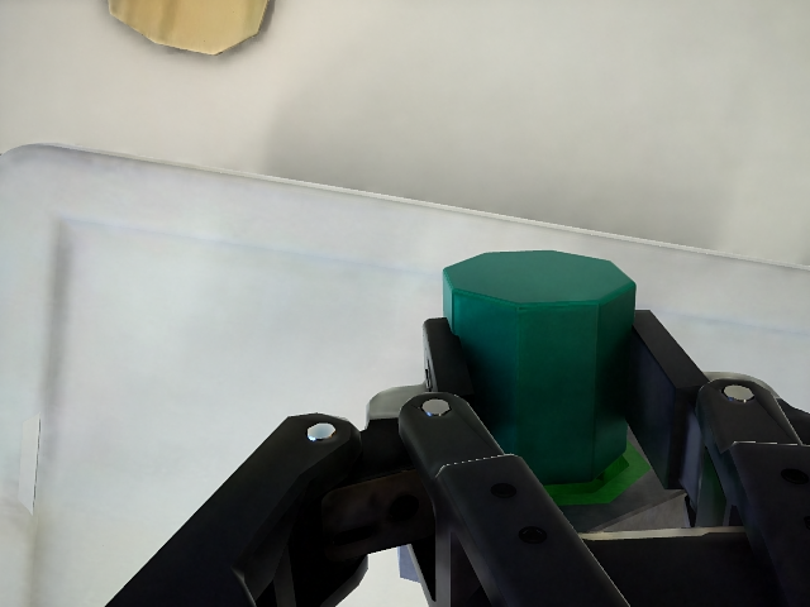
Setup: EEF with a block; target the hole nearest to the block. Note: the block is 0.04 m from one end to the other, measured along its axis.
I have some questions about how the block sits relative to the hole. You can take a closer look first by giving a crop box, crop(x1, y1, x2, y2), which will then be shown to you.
crop(320, 190, 720, 590)
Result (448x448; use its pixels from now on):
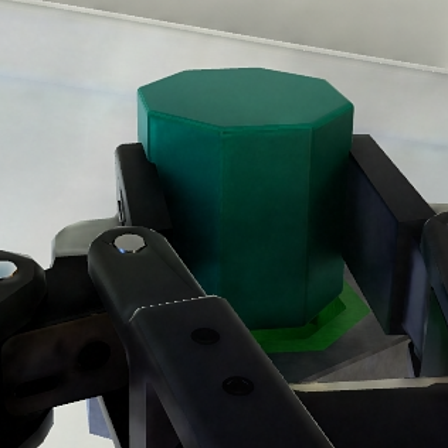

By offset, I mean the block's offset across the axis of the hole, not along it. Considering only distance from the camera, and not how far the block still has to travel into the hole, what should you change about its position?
Move it closer to the camera

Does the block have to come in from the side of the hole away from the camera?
Yes

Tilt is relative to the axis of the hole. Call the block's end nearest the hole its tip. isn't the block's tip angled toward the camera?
no
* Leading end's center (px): [237, 281]
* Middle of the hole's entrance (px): [236, 293]
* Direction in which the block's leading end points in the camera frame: [0.03, 0.94, 0.34]
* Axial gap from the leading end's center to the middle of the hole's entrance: 1.9 mm
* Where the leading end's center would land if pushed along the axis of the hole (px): [237, 290]
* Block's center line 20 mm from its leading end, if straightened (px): [240, 187]
